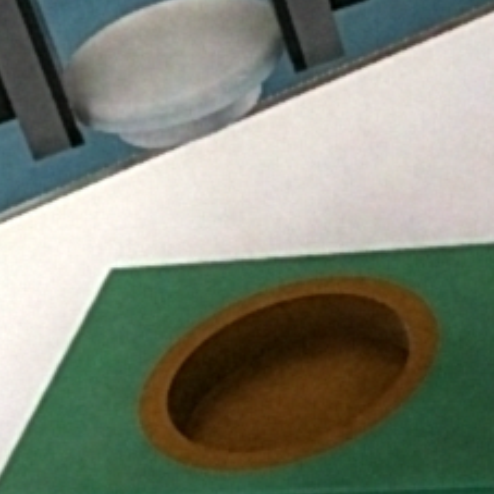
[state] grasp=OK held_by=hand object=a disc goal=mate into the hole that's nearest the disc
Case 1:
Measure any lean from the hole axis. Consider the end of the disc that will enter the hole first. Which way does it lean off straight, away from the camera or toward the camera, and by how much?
Toward the camera, 3°

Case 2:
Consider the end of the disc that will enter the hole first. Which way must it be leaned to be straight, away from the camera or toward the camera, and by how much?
Away from the camera, 3°

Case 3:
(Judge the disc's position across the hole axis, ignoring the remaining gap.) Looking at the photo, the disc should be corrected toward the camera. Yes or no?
Yes
